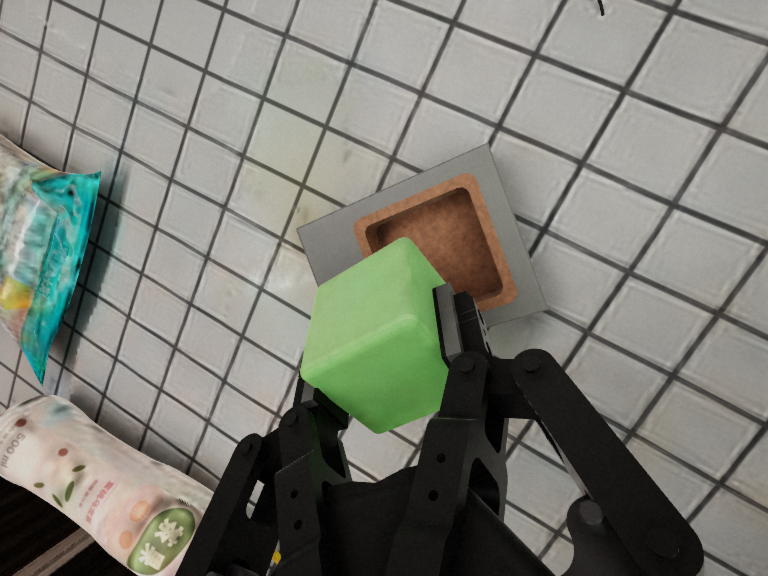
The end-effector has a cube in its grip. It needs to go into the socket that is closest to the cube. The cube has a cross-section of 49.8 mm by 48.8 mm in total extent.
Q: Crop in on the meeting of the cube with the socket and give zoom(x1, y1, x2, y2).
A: zoom(200, 100, 570, 470)
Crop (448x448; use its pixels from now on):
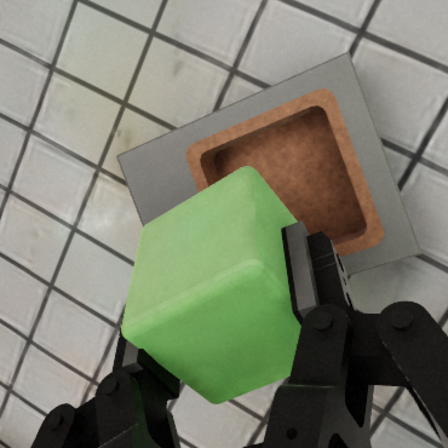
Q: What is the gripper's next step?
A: Tilt the cube's rear end 14 deg to the left and 31 deg toward the top of the picture, pivoting on its leading end. Turn it 9 deg clockwise, as seen from its rear end. Move the cube 13.7 mm to the right and 14.8 mm toward the top of the picture. Then guide it straight in.
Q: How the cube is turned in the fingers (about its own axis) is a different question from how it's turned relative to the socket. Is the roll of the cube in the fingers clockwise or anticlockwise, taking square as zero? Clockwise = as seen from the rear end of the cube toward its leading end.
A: Anticlockwise
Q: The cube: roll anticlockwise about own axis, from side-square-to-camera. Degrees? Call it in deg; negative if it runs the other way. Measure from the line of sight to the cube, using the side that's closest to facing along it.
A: +35
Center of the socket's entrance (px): [280, 192]
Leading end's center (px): [231, 236]
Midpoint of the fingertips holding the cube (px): [229, 277]
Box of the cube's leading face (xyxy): [140, 160, 319, 297]
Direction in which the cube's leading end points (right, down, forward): [0.01, -0.63, 0.77]
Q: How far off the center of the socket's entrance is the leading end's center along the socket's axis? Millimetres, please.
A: Unclear when looking along the axis: probably 15 to 36 mm. A look from the side would settle it.
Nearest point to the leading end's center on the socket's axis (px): [267, 198]
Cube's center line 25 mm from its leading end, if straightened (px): [209, 248]
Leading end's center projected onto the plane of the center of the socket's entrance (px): [247, 227]
